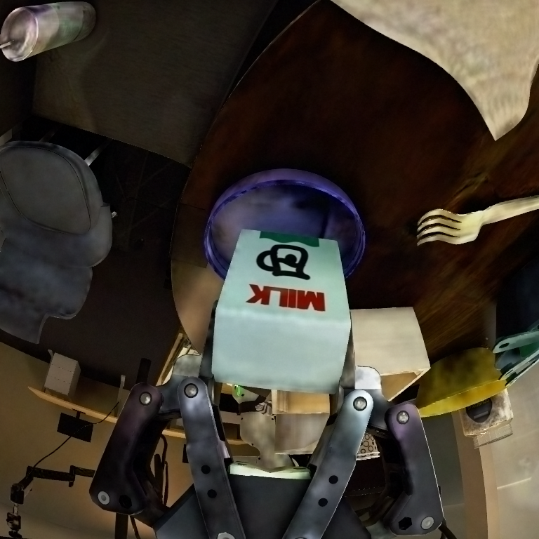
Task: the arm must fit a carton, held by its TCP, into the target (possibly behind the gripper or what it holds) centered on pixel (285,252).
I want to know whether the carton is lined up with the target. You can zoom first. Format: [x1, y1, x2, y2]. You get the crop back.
[130, 100, 450, 420]
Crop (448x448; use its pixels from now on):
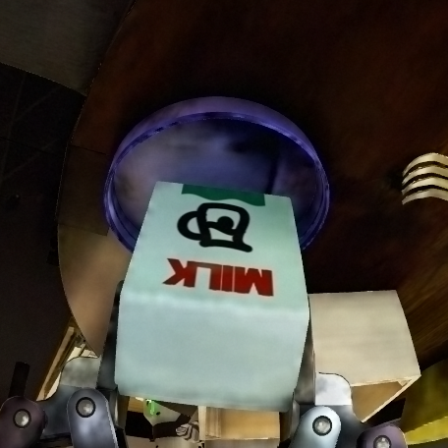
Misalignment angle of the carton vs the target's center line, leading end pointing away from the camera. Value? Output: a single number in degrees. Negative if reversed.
7.8
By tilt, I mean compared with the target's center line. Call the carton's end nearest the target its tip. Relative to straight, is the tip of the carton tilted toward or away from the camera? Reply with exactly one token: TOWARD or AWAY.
AWAY
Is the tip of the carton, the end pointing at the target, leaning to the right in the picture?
Yes
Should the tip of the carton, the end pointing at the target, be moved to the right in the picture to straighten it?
No
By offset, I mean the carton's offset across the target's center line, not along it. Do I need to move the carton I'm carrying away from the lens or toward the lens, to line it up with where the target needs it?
I need to move it toward the lens.
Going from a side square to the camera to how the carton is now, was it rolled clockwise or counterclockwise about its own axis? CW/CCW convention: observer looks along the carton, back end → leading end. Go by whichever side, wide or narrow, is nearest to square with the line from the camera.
Clockwise
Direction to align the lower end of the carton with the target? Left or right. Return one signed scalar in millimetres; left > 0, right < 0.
-0.4
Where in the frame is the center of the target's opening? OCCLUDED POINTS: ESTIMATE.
(217, 214)
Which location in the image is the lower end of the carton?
(217, 238)
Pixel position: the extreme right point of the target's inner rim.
(326, 210)
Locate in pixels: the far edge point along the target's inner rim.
(220, 279)
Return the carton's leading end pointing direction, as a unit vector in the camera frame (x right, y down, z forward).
[0.08, -0.65, 0.75]
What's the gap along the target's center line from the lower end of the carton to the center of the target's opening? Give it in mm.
8.6 mm
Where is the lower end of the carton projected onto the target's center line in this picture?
(218, 229)
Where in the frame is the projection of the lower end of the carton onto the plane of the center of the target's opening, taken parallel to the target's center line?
(217, 222)
